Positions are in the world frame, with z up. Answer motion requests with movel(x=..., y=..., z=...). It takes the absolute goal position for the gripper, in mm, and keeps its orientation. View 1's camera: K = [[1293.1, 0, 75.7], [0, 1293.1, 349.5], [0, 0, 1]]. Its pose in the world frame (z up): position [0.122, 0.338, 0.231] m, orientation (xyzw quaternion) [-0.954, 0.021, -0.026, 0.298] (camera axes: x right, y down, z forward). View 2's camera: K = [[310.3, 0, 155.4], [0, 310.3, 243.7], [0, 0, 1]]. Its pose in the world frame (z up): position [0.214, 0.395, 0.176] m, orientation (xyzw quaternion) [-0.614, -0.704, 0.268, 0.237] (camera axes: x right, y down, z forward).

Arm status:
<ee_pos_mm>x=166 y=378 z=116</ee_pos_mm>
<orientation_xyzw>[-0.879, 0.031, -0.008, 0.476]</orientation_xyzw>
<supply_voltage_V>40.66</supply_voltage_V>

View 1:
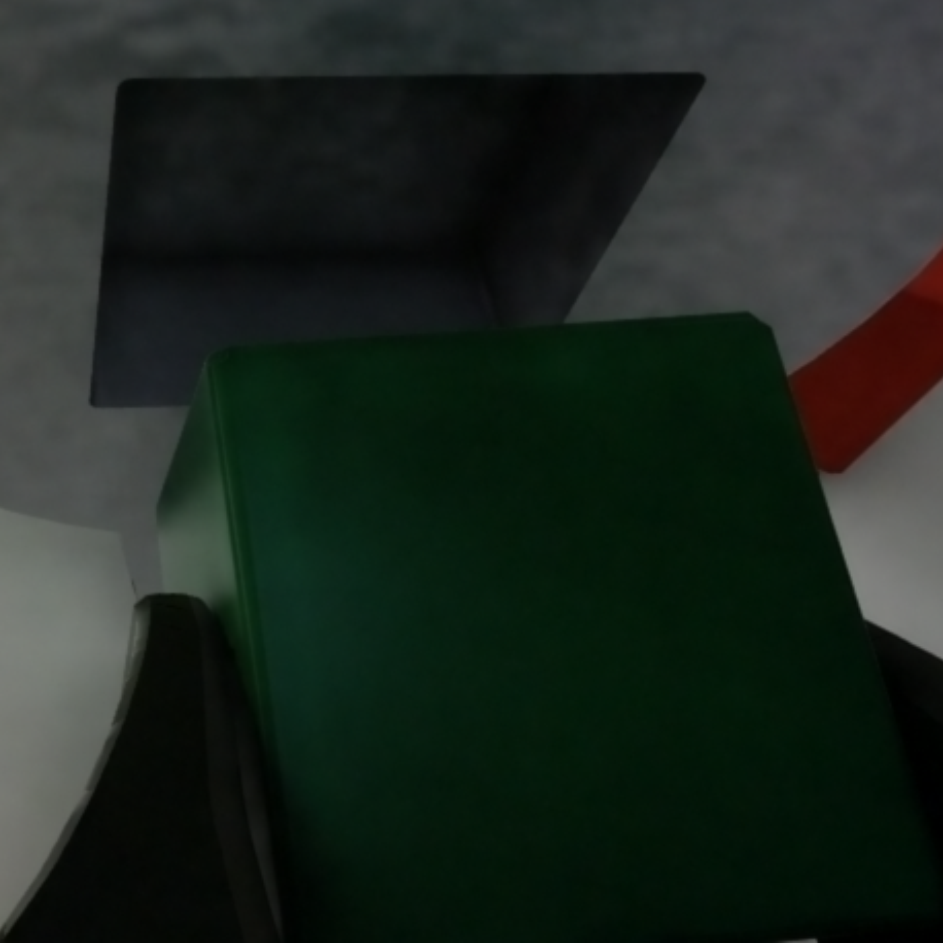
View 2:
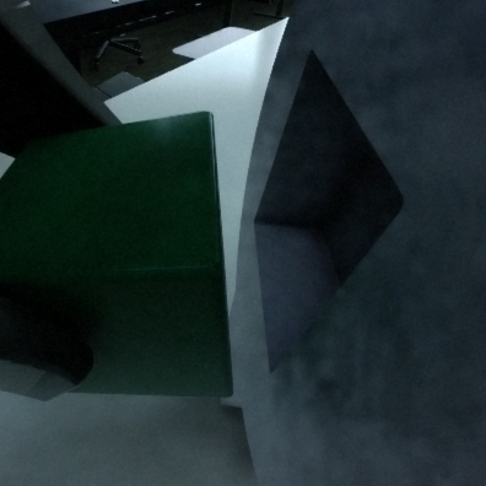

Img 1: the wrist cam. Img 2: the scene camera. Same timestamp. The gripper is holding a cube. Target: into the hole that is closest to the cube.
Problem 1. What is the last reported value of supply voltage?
40.66 V
